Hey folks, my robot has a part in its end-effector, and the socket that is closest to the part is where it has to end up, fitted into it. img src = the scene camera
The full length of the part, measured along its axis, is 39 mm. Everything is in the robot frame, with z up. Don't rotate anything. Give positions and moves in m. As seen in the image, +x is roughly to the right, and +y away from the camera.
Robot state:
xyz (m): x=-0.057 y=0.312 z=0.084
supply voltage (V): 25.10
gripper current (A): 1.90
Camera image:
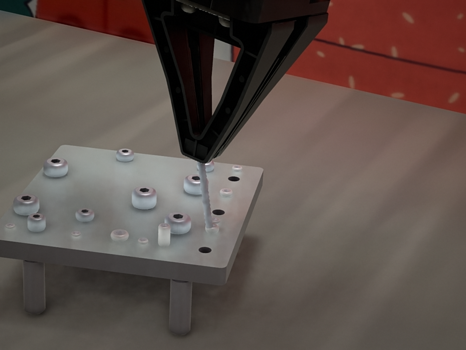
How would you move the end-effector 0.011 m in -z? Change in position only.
x=0.000 y=0.000 z=-0.011
